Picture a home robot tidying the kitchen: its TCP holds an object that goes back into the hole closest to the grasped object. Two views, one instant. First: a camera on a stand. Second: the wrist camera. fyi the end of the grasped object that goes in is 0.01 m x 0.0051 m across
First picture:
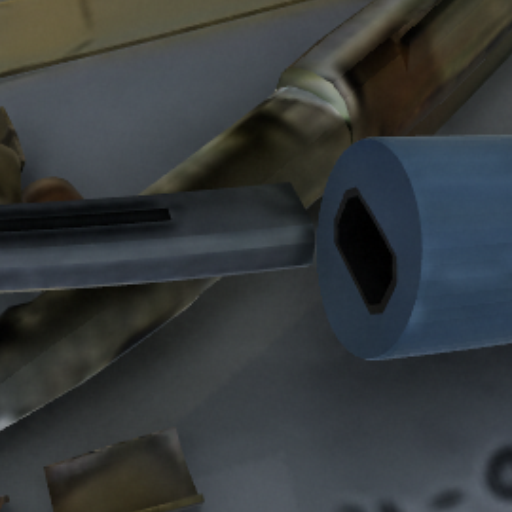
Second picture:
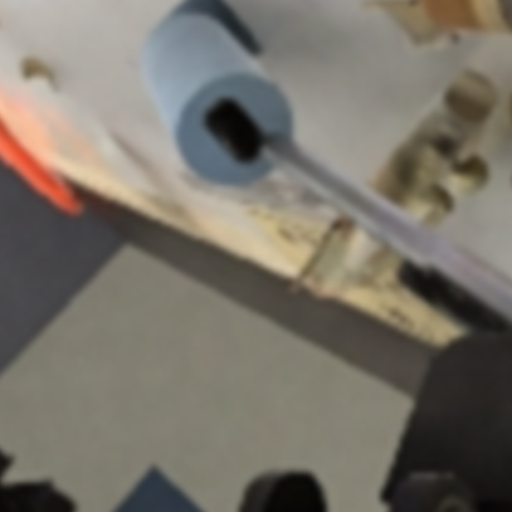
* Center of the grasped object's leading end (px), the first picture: (298, 223)
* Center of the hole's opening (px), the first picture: (364, 249)
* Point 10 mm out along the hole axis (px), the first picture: (264, 253)
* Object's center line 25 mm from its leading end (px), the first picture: (45, 245)
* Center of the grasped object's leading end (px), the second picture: (285, 155)
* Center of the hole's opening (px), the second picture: (236, 131)
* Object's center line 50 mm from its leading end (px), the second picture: (429, 253)
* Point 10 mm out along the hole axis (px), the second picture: (248, 150)
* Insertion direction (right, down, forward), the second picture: [-0.37, -0.30, 0.88]
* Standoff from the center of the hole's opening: 3 mm
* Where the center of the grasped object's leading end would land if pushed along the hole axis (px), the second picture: (281, 149)
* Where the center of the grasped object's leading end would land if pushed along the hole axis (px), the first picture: (323, 222)
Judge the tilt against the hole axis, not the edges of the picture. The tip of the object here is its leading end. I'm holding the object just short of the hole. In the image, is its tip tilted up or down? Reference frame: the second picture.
Down
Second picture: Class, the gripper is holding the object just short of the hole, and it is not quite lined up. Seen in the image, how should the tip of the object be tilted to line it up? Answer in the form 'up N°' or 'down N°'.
up 2°
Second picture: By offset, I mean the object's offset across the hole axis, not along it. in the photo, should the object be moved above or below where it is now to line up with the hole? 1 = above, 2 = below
1
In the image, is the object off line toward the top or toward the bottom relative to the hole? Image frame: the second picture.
Toward the bottom
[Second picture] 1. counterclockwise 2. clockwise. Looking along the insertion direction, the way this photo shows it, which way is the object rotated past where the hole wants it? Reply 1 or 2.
1
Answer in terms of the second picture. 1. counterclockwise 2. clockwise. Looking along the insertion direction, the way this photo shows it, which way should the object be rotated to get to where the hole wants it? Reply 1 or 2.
2
